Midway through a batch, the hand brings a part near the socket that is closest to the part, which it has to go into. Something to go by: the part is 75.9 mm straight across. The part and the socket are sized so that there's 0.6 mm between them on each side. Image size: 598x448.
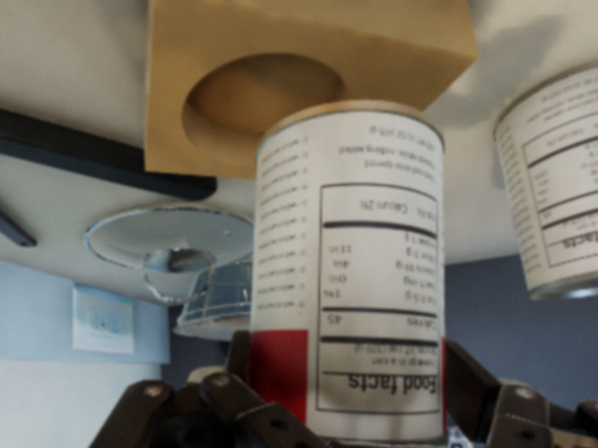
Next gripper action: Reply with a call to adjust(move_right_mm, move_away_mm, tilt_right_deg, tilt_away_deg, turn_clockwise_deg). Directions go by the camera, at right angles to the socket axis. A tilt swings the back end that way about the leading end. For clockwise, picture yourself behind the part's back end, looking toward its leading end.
adjust(-32.7, 6.6, 8, -3, 0)

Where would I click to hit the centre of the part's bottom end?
(345, 157)

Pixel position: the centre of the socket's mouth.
(265, 121)

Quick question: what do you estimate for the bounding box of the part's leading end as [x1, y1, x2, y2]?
[255, 99, 444, 193]

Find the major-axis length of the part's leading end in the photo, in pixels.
190

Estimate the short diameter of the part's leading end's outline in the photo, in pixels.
93

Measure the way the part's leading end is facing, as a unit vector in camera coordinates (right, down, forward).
[0.04, -0.99, 0.11]

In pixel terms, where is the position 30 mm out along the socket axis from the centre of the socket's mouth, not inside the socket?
(271, 180)

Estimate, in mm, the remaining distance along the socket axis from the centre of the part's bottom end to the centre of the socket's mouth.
29 mm

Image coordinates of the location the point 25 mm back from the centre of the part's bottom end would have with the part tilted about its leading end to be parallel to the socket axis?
(352, 213)

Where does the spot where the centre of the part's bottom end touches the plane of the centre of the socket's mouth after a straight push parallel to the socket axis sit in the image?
(336, 97)

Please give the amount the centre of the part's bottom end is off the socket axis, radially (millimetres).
33
